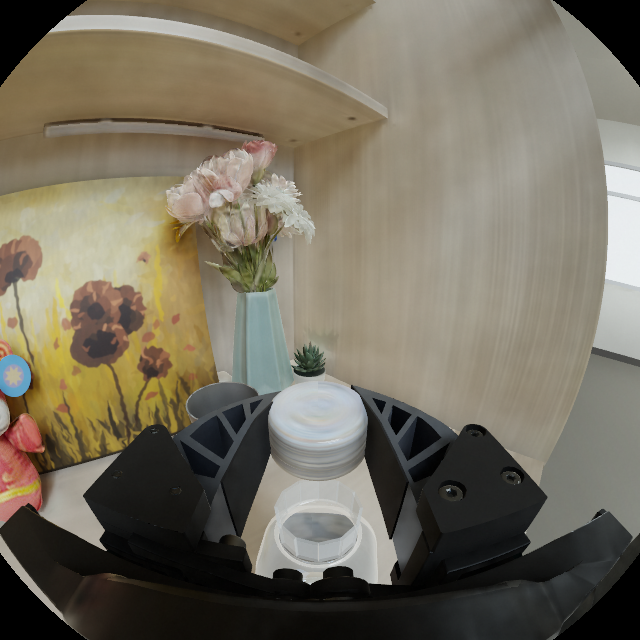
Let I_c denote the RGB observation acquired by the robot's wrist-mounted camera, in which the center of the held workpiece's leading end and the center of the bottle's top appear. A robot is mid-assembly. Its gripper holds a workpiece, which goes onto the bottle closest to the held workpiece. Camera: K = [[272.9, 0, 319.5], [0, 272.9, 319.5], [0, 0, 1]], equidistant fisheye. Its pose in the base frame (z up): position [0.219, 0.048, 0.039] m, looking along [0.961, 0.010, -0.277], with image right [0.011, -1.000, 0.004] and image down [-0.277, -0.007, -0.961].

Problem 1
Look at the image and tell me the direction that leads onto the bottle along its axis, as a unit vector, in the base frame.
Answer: [0.00, 0.00, -1.00]
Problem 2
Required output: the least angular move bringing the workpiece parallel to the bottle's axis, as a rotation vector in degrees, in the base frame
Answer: [0, 5, 0]
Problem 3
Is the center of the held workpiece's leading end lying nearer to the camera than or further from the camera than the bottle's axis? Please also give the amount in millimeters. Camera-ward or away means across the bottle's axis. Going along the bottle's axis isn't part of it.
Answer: 22 mm further
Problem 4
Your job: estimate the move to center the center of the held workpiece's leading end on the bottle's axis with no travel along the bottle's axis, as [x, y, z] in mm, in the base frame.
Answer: [-22.4, -0.4, 0.0]
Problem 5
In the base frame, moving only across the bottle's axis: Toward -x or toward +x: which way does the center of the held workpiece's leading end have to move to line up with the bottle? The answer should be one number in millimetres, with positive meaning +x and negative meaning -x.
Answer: -22
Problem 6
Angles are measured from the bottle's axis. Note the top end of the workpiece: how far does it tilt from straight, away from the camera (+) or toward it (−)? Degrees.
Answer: -5°
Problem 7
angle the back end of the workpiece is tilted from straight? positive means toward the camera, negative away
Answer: +5°
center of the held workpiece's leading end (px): (318, 443)
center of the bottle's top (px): (318, 508)
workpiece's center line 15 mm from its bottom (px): (318, 417)
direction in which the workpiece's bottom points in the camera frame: [0.00, 0.94, 0.35]
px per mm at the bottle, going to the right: 2.5
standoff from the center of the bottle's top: 17 mm
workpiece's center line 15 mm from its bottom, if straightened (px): (318, 416)
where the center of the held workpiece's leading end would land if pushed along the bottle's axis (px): (318, 470)
